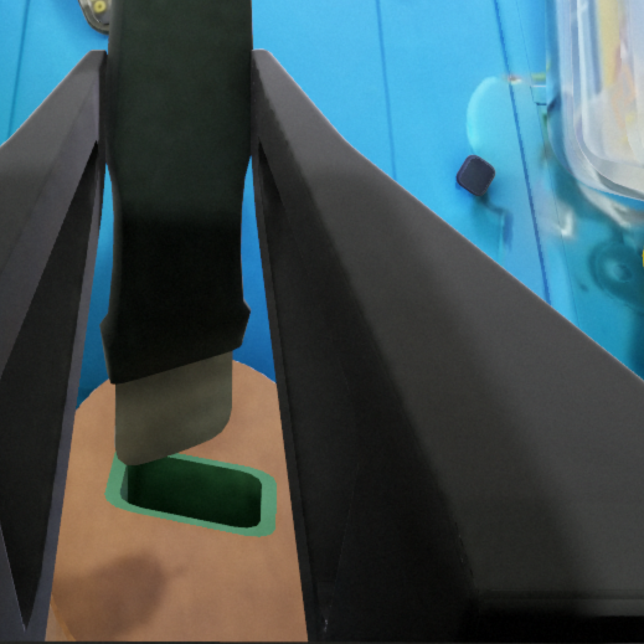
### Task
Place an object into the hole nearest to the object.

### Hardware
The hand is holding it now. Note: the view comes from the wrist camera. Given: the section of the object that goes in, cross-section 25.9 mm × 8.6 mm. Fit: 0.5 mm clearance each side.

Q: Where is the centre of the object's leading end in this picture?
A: (174, 452)
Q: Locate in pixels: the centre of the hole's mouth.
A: (191, 488)
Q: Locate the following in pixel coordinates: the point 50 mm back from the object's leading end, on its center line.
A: (180, 161)
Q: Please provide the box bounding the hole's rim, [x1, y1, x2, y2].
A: [117, 449, 262, 532]
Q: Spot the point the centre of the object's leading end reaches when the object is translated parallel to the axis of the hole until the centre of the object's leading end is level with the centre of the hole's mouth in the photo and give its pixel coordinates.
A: (173, 555)
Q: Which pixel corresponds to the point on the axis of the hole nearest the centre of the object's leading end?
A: (192, 392)
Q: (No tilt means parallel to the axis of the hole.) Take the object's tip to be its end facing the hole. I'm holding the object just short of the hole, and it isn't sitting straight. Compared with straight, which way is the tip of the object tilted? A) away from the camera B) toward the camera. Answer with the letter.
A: B
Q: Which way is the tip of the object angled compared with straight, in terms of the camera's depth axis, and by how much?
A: Toward the camera, 8°
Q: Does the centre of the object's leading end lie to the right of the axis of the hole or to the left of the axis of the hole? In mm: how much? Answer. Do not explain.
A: Left, 3.1 mm
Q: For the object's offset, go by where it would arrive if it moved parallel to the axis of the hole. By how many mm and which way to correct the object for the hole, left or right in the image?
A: 3.1 mm right
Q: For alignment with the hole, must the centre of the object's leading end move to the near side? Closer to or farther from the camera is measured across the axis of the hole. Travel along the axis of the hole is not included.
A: No
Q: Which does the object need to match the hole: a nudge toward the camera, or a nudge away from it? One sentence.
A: It needs a nudge away from the camera.
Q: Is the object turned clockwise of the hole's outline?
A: No.
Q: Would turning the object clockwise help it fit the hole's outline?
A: Yes.
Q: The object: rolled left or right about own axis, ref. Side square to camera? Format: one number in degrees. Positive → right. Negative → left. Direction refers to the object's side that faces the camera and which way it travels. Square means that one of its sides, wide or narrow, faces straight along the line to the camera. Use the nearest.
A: +22
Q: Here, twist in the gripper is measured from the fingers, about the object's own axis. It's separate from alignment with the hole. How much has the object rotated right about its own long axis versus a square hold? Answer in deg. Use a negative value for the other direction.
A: +21
